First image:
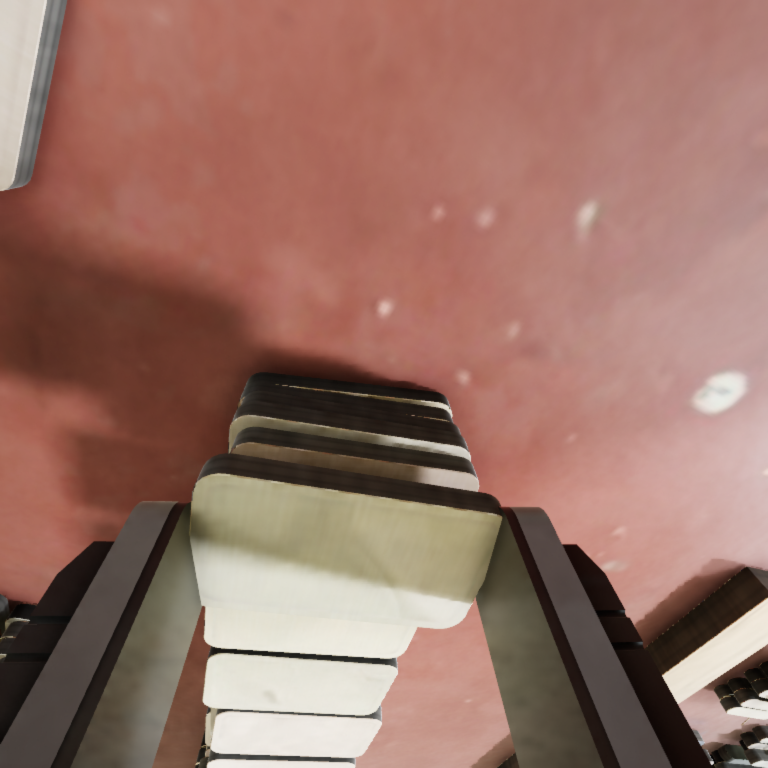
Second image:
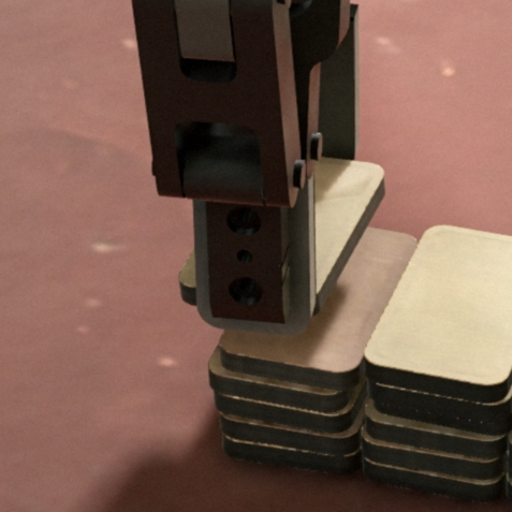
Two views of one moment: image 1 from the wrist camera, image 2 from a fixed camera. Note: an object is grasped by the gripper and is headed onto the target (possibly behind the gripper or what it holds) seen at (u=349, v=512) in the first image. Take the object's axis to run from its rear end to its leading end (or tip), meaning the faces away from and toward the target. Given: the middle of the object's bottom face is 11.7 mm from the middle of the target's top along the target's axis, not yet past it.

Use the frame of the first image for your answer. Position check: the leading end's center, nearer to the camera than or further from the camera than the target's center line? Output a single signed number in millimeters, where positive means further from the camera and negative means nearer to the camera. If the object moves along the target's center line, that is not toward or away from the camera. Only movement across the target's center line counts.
-6.7
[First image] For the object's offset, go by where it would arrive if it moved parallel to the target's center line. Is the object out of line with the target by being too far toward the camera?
Yes
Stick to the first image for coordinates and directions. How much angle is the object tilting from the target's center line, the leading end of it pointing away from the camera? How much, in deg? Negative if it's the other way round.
+4
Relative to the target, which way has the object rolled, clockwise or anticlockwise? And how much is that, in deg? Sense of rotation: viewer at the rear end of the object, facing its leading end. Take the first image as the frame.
1 degree clockwise
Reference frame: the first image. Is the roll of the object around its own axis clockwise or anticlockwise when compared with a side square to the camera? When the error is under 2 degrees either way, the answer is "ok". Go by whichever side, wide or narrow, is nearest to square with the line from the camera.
clockwise
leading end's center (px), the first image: x=346, y=538
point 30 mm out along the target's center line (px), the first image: x=347, y=679
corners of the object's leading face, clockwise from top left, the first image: x=204, y=448, x=508, y=495, x=452, y=606, x=193, y=579
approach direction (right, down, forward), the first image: [-0.06, -0.53, 0.85]
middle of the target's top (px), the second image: x=320, y=291
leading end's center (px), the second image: x=284, y=243
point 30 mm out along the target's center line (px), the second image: x=317, y=167
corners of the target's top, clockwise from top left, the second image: x=288, y=212, x=424, y=235, x=354, y=376, x=211, y=349
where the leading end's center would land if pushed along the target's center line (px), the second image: x=286, y=290
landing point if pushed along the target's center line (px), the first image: x=347, y=487
